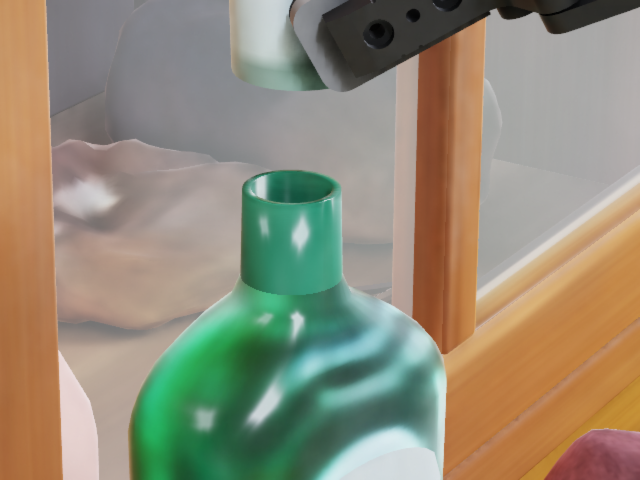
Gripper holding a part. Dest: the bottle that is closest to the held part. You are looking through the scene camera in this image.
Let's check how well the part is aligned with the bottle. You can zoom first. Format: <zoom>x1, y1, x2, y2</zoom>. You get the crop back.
<zoom>170, 0, 450, 280</zoom>
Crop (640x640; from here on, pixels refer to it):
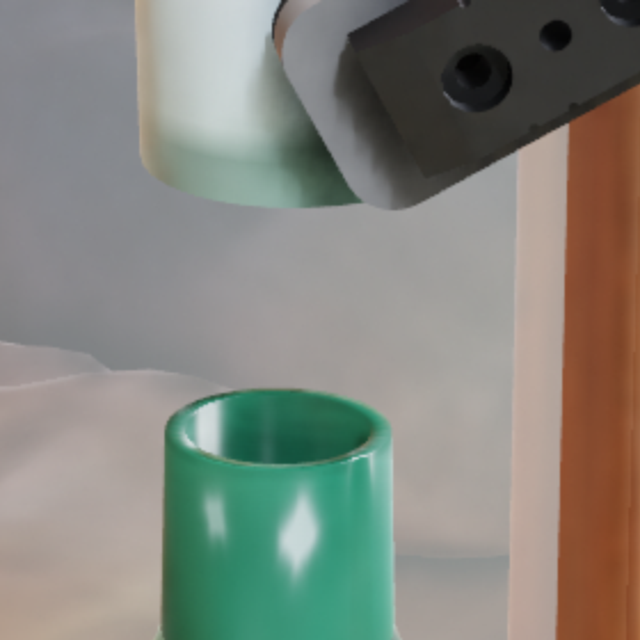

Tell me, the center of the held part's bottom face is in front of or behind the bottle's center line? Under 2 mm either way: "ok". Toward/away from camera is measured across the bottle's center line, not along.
ok

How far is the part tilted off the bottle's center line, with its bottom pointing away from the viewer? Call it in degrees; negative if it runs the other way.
1
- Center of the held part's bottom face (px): (303, 149)
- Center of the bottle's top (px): (278, 429)
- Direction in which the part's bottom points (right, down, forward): [0.02, 0.91, 0.41]
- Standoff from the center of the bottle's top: 28 mm
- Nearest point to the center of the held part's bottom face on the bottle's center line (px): (279, 151)
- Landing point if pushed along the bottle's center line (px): (301, 427)
